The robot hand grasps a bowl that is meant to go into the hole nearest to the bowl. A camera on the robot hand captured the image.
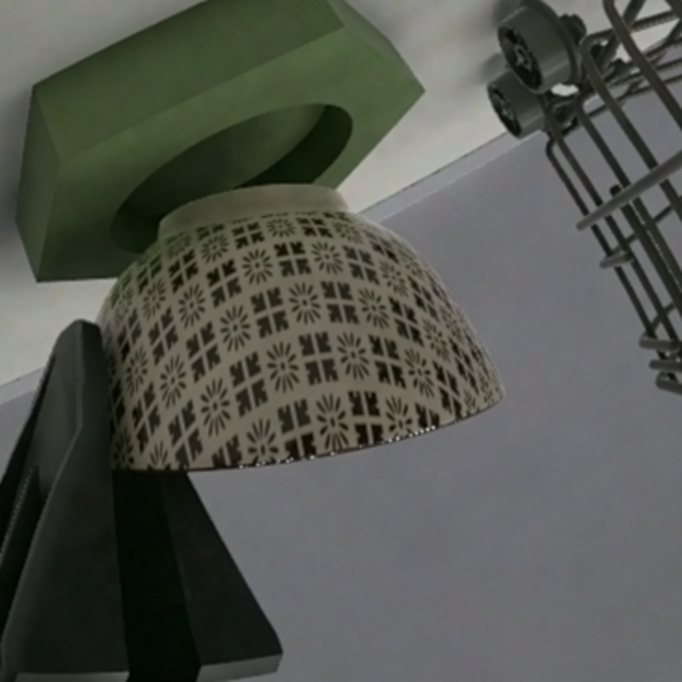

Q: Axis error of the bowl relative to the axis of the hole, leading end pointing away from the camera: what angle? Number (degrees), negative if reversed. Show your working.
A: If it were straight, the bowl would be seen about 73° from end-on
It's seen about 75° from end-on
Its tail end leans 75 - 73 = 2° further from the camera, so its leading end points nearer to the camera
So: -2
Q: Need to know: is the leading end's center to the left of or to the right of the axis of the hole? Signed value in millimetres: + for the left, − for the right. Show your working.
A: Leading end at (252, 214), hole at (236, 187)
Gap along the axis ≈ 9.6 mm
Pushed straight in, it lands at (238, 186)
Its miss has a component of 2.3 px to the right
Scale that way ≈ 3.46 px/mm
Offset = 2.3 / 3.46 = 0.7 mm
So: -0.7
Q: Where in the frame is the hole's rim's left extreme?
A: (118, 248)
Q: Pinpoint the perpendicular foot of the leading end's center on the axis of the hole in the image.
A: (250, 215)
